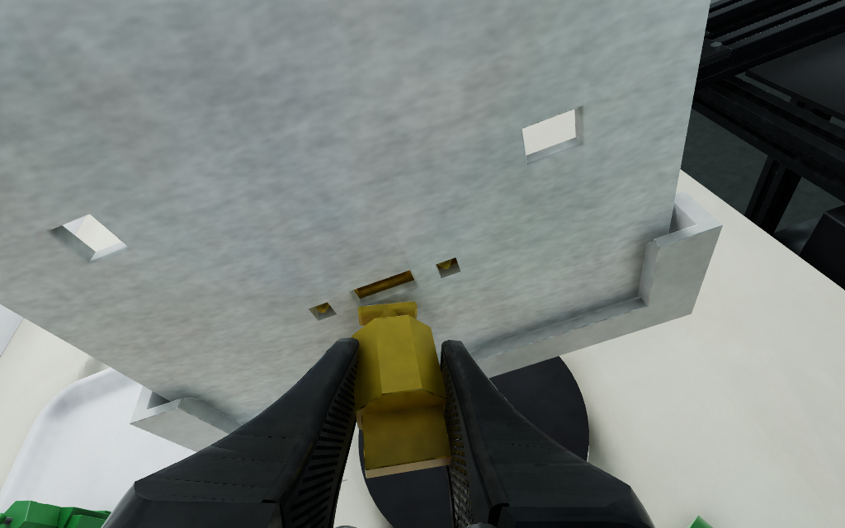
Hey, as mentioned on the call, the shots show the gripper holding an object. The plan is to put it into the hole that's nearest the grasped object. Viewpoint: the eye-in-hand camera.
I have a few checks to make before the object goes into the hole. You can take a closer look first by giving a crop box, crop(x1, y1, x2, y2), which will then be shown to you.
crop(250, 200, 540, 490)
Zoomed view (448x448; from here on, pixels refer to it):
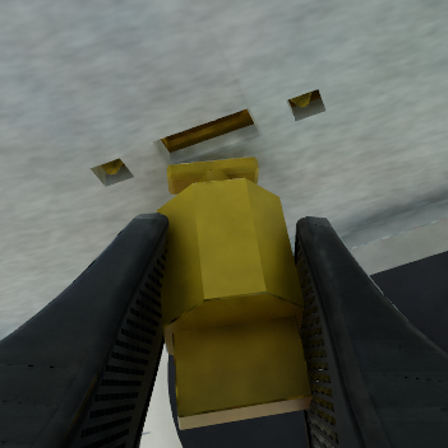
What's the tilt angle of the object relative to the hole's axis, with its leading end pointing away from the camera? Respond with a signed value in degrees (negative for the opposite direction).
-1
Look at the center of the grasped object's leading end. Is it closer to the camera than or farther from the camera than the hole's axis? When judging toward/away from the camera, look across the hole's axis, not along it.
farther
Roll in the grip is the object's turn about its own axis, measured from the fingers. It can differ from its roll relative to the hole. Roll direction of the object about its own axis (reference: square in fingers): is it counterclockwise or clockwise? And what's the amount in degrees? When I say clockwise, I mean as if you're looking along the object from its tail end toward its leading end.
0 degrees
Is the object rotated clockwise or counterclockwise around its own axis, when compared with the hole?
clockwise
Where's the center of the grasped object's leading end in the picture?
(212, 167)
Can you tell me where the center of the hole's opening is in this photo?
(207, 139)
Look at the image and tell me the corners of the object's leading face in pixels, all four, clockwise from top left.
(166, 162), (256, 153), (255, 173), (168, 182)
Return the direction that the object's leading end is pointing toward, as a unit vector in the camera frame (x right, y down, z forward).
[-0.17, -0.68, 0.71]
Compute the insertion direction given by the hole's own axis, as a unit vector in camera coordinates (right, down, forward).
[-0.17, -0.67, 0.72]
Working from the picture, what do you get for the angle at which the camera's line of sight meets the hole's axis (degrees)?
47 degrees
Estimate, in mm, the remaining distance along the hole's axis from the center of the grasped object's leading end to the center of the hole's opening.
2.9 mm
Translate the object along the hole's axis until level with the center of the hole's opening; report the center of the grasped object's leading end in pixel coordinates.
(210, 158)
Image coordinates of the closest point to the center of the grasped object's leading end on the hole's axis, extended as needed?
(209, 149)
